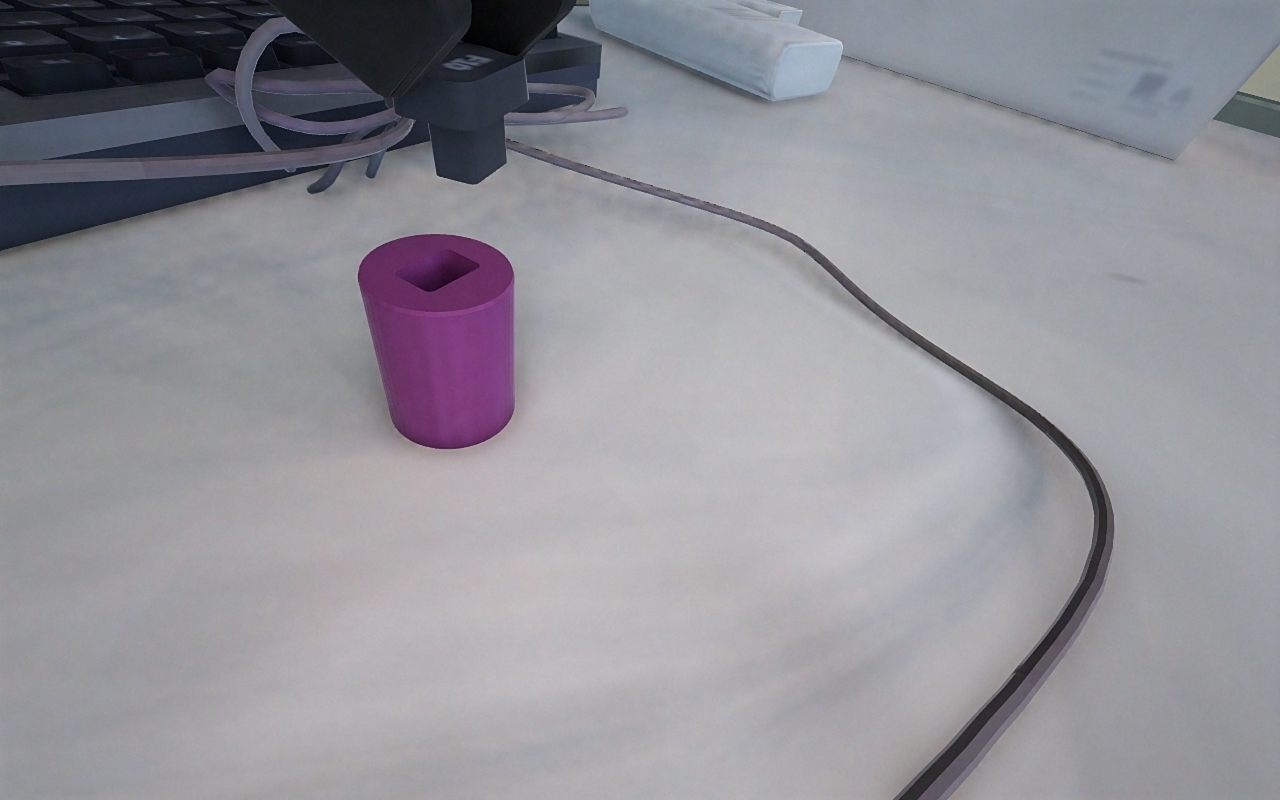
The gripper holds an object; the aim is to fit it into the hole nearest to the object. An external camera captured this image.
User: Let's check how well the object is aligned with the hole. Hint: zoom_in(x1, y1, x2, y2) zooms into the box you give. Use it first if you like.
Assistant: zoom_in(270, 0, 660, 390)
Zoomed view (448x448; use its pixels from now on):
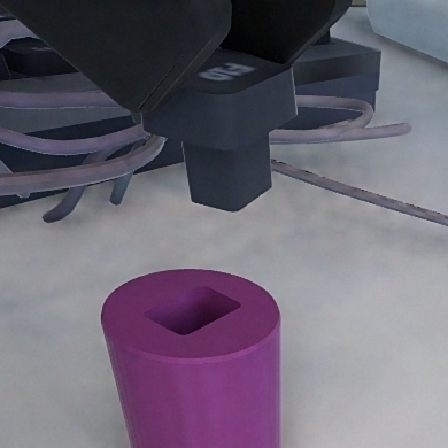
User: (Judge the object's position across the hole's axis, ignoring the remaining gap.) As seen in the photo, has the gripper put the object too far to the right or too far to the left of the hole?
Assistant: It has put it too far to the right.
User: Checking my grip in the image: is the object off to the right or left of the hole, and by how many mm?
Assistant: Right, 5.3 mm
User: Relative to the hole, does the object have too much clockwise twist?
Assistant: No.
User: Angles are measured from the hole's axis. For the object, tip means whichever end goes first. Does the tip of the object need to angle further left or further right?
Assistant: Further left
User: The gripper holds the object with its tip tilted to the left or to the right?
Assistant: The tip is tilted to the right.
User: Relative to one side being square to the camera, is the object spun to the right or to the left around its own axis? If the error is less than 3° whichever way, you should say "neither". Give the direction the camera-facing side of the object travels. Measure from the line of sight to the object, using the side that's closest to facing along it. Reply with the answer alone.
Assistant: Left
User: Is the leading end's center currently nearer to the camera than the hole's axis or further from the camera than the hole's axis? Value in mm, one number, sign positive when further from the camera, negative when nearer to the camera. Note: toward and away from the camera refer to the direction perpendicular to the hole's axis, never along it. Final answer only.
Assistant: +1.4
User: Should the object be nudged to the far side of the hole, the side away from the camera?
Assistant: No
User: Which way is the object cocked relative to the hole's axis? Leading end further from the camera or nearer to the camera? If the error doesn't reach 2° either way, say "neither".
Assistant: neither
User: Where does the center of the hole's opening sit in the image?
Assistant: (194, 309)
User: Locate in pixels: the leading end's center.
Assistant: (233, 192)
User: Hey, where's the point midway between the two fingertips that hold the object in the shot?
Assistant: (249, 60)
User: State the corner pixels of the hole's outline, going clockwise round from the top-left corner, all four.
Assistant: (139, 314), (203, 284), (244, 305), (183, 337)
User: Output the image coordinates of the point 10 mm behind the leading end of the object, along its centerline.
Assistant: (221, 88)
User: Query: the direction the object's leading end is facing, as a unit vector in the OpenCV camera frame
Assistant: [-0.11, 0.70, 0.71]
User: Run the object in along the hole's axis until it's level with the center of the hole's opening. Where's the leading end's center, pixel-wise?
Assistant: (239, 303)
